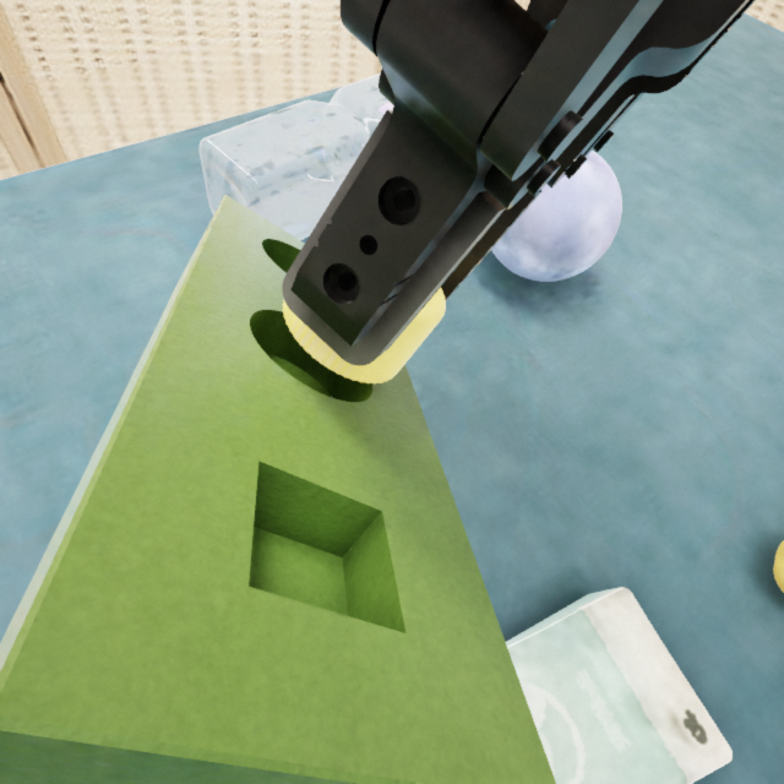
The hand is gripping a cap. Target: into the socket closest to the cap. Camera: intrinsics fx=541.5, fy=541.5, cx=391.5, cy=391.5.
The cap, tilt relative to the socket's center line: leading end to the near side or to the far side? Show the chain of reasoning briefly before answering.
If it were straight, the cap would be seen about 71° from end-on
It's seen about 59° from end-on
Its back end leans 71 - 59 = 12° to the near side, so its leading end points to the far side
Final answer: Far side
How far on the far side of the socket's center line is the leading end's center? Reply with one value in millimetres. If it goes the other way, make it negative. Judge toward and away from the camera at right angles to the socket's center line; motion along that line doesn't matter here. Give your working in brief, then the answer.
Leading end at (343, 333), socket at (314, 354)
Gap along the axis ≈ 6.2 mm
Pushed straight in, it lands at (328, 354)
Its miss has a component of 7.7 px to the far side
Scale that way ≈ 1.69 px/mm
Offset = 7.7 / 1.69 = 4.6 mm
Final answer: 4.6
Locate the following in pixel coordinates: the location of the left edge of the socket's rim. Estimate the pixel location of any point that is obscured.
(254, 312)
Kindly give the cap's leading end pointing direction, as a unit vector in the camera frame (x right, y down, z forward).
[-0.55, 0.63, 0.55]
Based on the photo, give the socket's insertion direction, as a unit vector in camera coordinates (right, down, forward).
[-0.57, 0.74, 0.36]
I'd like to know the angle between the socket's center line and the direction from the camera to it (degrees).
67
